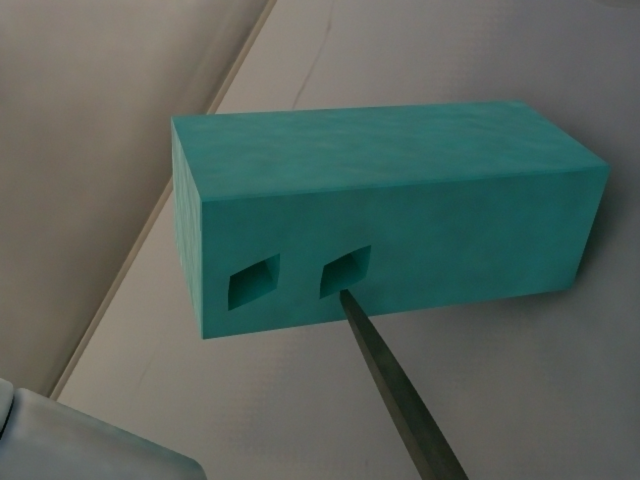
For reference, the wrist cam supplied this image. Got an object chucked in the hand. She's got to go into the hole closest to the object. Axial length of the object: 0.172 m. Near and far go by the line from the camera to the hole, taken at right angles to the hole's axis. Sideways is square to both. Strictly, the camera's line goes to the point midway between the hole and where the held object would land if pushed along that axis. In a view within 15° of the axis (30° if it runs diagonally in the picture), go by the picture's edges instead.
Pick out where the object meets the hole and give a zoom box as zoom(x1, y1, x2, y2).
zoom(230, 210, 460, 440)
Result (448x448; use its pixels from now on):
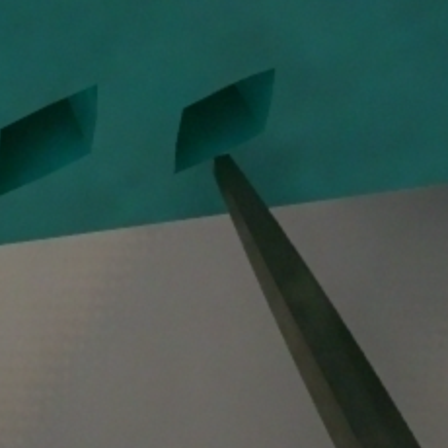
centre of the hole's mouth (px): (224, 120)
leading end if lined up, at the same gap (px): (227, 125)
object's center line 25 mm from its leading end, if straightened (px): (319, 340)
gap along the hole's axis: 0.9 mm
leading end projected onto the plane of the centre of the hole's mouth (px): (215, 154)
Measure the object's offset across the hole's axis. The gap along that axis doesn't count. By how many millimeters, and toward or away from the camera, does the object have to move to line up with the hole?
3.3 mm toward the camera.
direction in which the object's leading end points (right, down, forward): [-0.33, -0.59, 0.74]
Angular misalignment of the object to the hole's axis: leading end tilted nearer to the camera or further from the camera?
nearer
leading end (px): (219, 160)
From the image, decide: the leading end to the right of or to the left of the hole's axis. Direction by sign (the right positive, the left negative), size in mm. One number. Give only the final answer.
-2.3
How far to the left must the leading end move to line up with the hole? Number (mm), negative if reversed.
-2.3
